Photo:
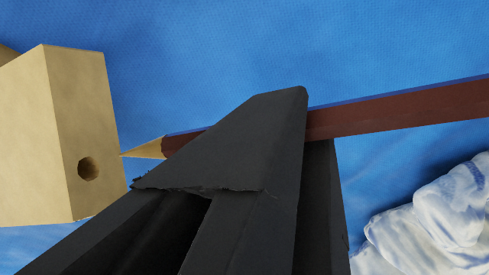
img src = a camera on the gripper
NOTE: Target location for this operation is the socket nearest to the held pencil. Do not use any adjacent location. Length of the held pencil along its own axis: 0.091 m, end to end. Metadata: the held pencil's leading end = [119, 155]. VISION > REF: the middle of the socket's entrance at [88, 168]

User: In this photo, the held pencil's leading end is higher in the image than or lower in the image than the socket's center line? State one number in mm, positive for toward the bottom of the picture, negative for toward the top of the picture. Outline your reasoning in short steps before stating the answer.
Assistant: Leading end at [119, 155], socket at [88, 168]
Gap along the axis ≈ 17.9 mm
Pushed straight in, it lands at [83, 162]
Its miss has a component of 7.0 px toward the top of the picture
Scale that way ≈ 3.15 px/mm
Offset = 7.0 / 3.15 = 2.2 mm
=> -2.2

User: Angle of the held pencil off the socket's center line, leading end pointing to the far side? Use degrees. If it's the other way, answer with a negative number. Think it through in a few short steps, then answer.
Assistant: If it were straight, the held pencil would be seen about 38° from end-on
It's seen about 39° from end-on
Its tail end leans 39 - 38 = 1° to the far side, so its leading end points to the near side
=> -1

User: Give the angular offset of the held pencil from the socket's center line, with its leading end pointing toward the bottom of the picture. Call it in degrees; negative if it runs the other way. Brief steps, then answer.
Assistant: Leading end at [119, 155]
50 mm back along its center line: [271, 130]
If it were straight, that would be at [268, 123]
The difference has a component of 7.6 px toward the bottom of the picture
At about 4.65 px/mm, that's 7.6 / 4.65 = 1.6 mm
Its tail end leans asin(1.6 / 50) = 2° that way, so its leading end points toward the top of the picture
=> -2

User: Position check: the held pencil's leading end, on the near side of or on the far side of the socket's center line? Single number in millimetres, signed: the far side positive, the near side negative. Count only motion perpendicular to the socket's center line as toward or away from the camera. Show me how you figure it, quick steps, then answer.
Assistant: Leading end at [119, 155], socket at [88, 168]
Gap along the axis ≈ 17.9 mm
Pushed straight in, it lands at [83, 162]
Its miss has a component of 4.2 px to the near side
Scale that way ≈ 2.89 px/mm
Offset = 4.2 / 2.89 = 1.5 mm
=> -1.5
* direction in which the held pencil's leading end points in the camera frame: [-0.84, 0.13, 0.52]
